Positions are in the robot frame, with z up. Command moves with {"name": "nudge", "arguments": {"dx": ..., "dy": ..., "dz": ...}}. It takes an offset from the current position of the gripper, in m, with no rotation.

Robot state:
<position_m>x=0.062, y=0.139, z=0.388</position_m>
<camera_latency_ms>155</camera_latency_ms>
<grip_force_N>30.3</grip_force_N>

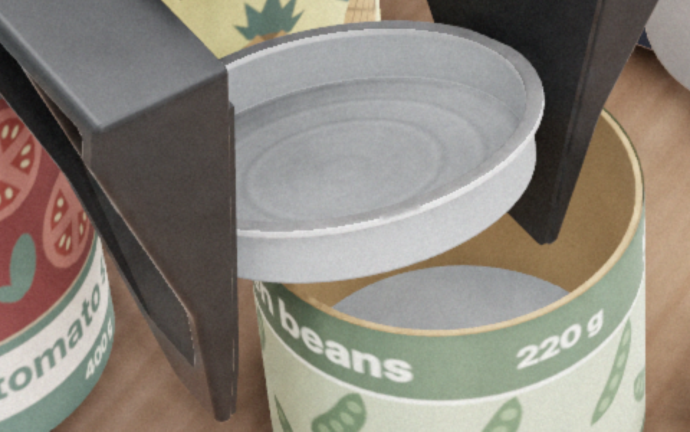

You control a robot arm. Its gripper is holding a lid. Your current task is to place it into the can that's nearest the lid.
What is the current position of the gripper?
x=0.062, y=0.139, z=0.388

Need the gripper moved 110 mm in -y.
{"name": "nudge", "arguments": {"dx": 0.000, "dy": -0.110, "dz": 0.000}}

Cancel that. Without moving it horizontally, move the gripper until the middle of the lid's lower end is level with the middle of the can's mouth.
{"name": "nudge", "arguments": {"dx": 0.000, "dy": 0.000, "dz": -0.009}}
